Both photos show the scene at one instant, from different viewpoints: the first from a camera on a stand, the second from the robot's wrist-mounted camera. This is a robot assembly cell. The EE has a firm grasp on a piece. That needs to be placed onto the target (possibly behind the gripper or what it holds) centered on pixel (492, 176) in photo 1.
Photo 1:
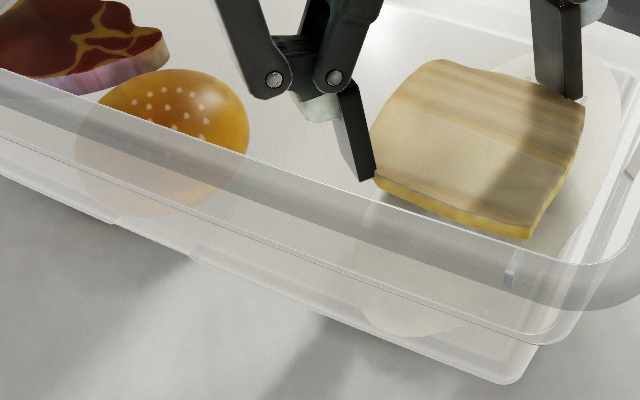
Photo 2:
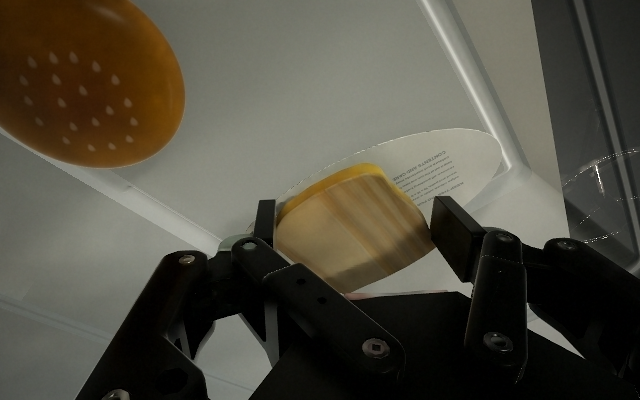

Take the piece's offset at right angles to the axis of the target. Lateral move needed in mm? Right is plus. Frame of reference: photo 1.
8.1 mm

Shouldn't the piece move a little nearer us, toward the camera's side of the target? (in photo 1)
Yes

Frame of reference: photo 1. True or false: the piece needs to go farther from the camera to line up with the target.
False

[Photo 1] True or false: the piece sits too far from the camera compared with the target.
True
